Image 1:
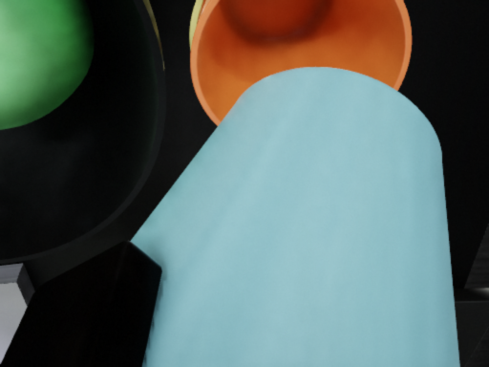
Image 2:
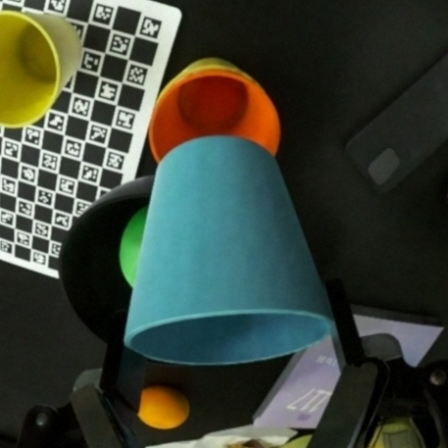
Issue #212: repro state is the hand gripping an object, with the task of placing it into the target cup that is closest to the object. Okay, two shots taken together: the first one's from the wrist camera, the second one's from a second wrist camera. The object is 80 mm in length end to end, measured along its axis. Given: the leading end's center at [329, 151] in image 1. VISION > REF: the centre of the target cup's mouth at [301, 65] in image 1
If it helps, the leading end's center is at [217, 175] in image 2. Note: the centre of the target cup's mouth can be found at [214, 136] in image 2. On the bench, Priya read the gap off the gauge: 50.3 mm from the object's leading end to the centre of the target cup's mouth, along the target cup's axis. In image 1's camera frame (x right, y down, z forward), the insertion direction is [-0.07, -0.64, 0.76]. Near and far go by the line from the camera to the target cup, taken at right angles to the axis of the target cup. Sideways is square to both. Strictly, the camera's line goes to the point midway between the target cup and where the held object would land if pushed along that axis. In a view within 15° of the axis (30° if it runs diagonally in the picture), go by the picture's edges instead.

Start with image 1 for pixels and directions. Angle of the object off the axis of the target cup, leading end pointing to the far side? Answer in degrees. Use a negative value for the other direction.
-2

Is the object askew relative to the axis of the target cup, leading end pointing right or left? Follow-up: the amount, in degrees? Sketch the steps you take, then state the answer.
Leading end at [329, 151]
50 mm back along its center line: [280, 313]
If it were straight, that would be at [379, 301]
The difference has a component of 100.1 px left
At about 4.84 px/mm, that's 100.1 / 4.84 = 20.7 mm
Its back end leans asin(20.7 / 50) = 24° that way, so its leading end points right
Final answer: 24 deg right
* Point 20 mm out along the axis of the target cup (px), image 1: [310, 94]
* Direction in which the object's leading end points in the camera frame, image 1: [0.32, -0.74, 0.60]
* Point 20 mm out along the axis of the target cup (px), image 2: [215, 149]
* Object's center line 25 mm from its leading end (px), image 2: [220, 220]
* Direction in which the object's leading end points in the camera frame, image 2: [-0.07, -0.75, 0.66]
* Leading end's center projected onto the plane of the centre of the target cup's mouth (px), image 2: [215, 136]
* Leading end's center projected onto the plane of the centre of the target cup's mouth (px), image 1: [301, 66]

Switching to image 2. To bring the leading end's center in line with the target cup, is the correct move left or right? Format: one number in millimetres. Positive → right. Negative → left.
-0.2
